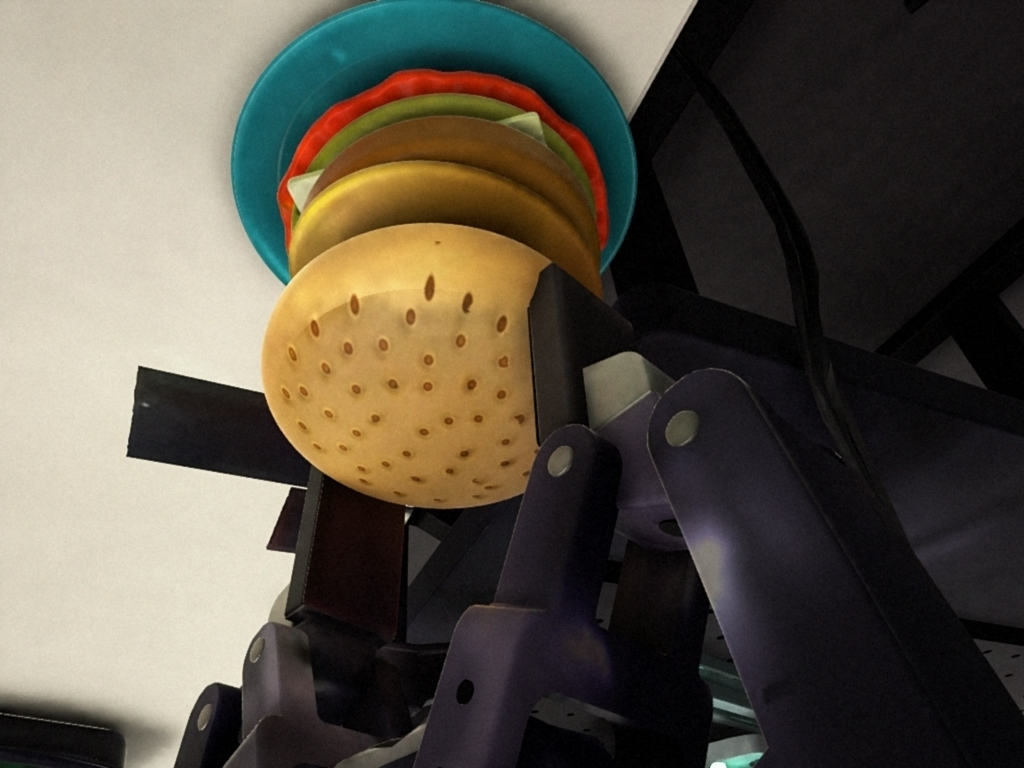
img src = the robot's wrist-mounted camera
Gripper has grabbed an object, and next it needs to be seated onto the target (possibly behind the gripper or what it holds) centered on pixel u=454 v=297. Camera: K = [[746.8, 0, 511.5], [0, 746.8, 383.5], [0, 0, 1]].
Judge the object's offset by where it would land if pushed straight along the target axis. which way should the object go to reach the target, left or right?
right
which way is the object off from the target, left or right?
left
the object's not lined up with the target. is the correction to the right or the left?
to the right
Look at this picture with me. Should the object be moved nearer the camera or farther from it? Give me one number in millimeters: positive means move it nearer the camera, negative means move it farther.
+3.3 mm
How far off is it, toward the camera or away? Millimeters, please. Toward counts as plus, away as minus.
-3.3 mm
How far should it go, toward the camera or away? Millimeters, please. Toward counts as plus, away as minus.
+3.3 mm
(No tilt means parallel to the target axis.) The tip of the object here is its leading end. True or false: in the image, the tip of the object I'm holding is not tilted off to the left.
True
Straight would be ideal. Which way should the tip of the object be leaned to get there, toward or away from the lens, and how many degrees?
Toward the lens, 4°
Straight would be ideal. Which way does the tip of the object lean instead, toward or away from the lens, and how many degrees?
Away from the lens, 4°
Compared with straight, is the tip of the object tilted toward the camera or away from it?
The tip is tilted 4° away from the camera.
